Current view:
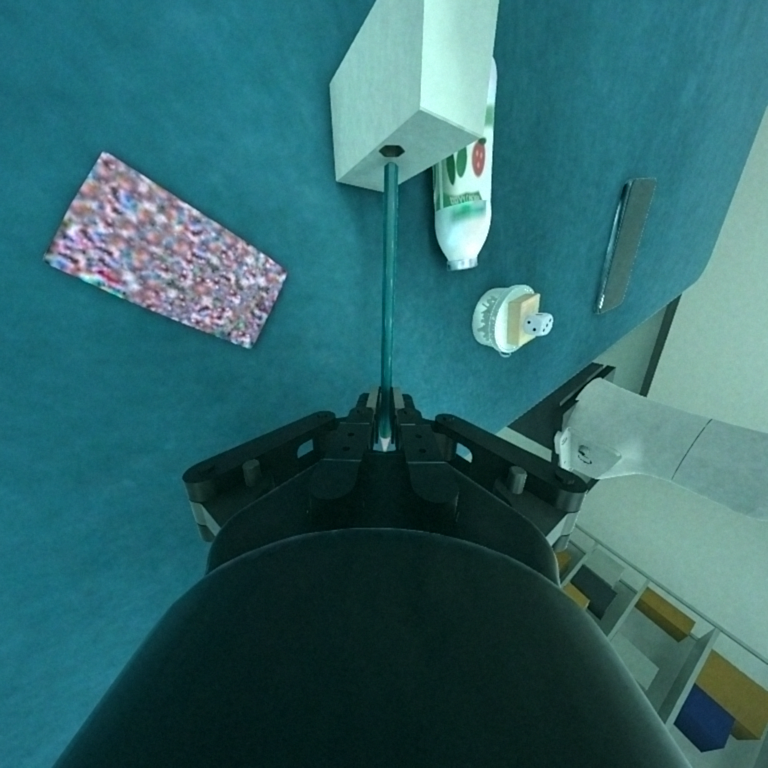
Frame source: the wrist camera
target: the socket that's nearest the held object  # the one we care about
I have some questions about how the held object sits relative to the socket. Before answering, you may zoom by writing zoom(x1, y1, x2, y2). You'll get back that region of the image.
zoom(350, 120, 450, 220)
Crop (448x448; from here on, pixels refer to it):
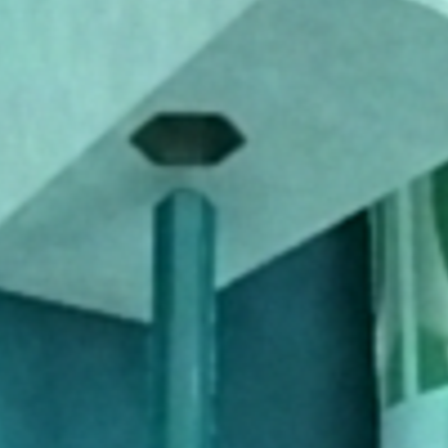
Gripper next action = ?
Swing the held object's back end 4.6 deg to the far side, pivoting on its leading end. Move the held object 5.5 mm to the near side. Then slide it straight in.
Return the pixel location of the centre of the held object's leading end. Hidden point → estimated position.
(185, 204)
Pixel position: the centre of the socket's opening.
(187, 140)
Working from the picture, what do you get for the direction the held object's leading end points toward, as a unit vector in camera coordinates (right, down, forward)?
[0.02, -0.95, -0.31]
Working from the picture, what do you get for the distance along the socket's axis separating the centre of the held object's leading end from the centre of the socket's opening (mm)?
3.4 mm
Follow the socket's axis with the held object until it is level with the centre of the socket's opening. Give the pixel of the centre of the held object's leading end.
(185, 165)
